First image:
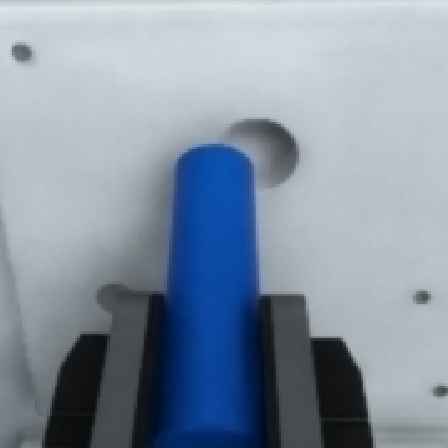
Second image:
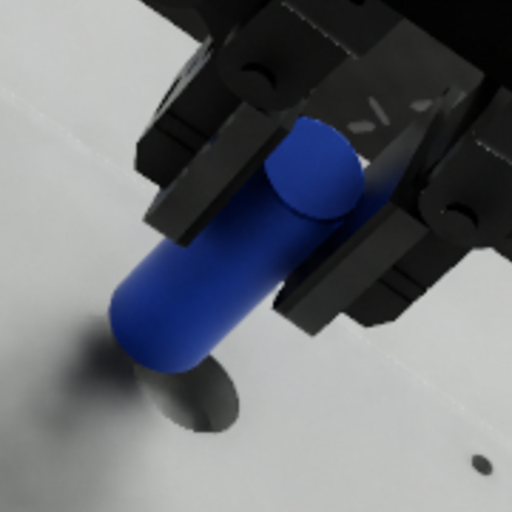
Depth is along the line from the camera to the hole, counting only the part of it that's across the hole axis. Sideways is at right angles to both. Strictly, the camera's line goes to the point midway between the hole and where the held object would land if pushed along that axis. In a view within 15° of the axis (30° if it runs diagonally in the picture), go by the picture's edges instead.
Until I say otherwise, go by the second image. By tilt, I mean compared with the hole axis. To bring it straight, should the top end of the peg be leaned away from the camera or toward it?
Lean it 16 degrees away from the camera.
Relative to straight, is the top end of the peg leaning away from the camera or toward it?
It leans 16 degrees toward the camera.
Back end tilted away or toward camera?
toward
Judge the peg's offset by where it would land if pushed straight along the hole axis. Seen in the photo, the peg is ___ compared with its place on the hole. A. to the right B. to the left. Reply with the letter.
B
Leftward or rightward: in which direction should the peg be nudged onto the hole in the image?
Rightward
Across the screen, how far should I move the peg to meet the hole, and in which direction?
8.4 mm to the right
